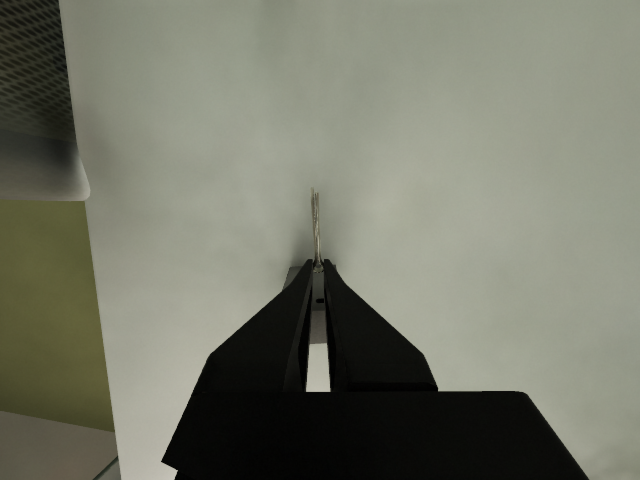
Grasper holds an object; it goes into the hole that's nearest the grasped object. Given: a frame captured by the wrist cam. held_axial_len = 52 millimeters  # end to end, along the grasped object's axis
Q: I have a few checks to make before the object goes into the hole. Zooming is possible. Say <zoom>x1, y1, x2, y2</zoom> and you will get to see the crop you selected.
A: <zoom>260, 210, 380, 330</zoom>
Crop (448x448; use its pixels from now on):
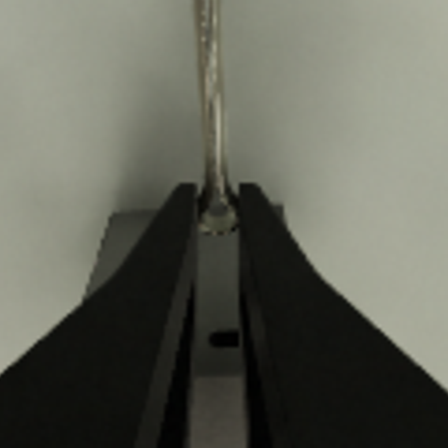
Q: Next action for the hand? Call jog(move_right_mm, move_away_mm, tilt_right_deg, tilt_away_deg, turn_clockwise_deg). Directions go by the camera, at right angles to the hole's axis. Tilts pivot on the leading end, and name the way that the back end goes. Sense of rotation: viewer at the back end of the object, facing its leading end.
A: jog(1.8, -1.7, -1, 14, 0)
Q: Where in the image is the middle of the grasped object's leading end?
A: (218, 232)
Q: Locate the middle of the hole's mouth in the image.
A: (235, 338)
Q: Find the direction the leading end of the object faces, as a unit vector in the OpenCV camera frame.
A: [0.03, 0.85, 0.53]
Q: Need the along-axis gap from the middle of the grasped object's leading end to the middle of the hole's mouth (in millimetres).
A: 19.4 mm
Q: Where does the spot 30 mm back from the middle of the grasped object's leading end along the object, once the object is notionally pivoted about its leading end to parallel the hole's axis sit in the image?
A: (207, 54)
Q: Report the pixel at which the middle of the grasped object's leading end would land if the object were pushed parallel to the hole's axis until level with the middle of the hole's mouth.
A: (225, 333)
